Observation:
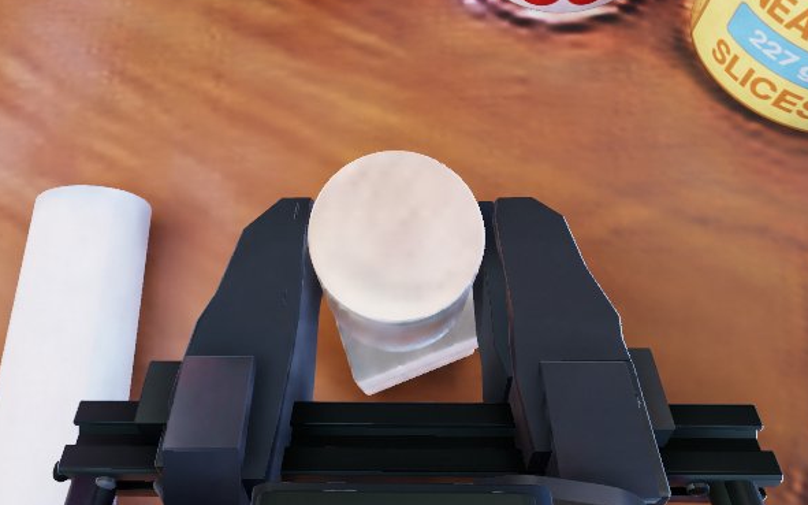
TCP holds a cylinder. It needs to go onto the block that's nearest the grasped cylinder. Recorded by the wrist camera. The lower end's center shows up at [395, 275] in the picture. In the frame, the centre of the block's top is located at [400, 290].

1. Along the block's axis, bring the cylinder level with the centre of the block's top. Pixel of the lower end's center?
[399, 289]
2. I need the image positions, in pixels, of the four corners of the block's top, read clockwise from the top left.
[313, 254], [440, 205], [495, 330], [355, 385]
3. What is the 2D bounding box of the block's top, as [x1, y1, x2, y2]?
[313, 205, 495, 385]
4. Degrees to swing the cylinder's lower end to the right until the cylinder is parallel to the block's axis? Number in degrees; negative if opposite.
+4
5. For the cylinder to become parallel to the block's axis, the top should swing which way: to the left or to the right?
Left
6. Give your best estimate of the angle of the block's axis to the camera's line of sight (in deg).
14°
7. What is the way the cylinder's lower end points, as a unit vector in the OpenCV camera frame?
[0.04, 0.50, 0.87]
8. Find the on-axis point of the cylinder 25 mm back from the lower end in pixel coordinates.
[395, 238]
